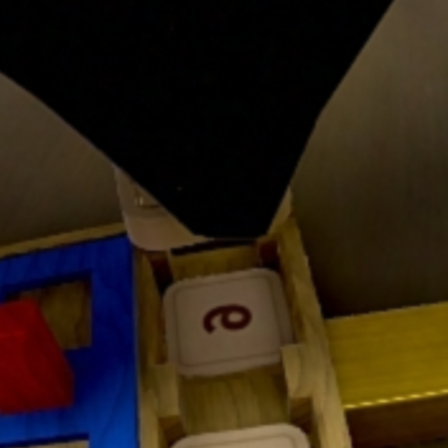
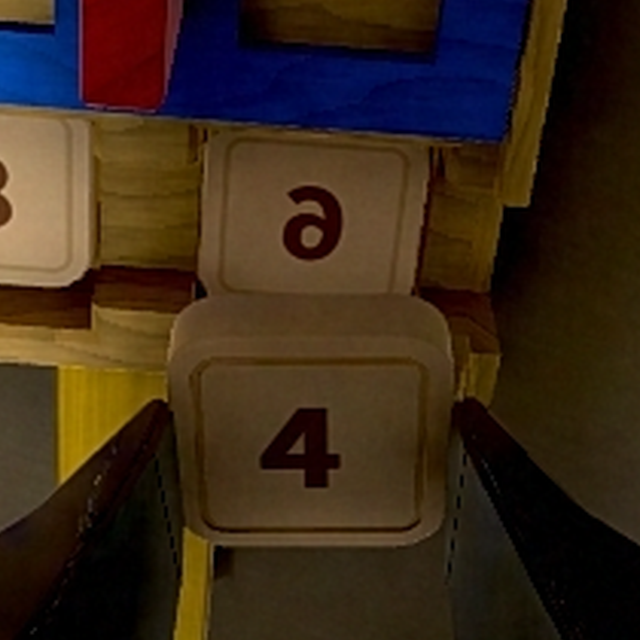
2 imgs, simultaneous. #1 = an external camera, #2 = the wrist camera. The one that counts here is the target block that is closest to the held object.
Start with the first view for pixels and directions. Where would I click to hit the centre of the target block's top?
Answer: [226, 319]

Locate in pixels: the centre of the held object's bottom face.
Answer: [200, 189]

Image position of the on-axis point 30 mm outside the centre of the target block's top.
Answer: [206, 219]

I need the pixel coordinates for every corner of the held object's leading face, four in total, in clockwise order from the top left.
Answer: [114, 160], [256, 132], [298, 225], [132, 258]

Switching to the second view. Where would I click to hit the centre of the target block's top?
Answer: [311, 223]

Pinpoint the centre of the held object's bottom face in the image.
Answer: [311, 401]

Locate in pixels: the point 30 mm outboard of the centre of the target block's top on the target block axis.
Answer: [311, 360]

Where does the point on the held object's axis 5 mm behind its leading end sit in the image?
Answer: [310, 432]

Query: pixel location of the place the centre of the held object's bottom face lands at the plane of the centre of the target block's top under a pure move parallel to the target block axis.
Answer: [311, 222]

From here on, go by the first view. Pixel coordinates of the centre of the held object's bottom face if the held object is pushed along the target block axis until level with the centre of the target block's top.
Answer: [225, 319]

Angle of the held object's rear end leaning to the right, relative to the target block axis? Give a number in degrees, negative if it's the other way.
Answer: 3

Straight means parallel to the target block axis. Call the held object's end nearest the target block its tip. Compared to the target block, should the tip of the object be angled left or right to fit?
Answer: Right.

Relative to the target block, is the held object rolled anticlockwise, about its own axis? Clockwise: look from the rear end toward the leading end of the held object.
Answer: yes

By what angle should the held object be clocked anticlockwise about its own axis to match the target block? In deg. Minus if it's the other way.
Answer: -5
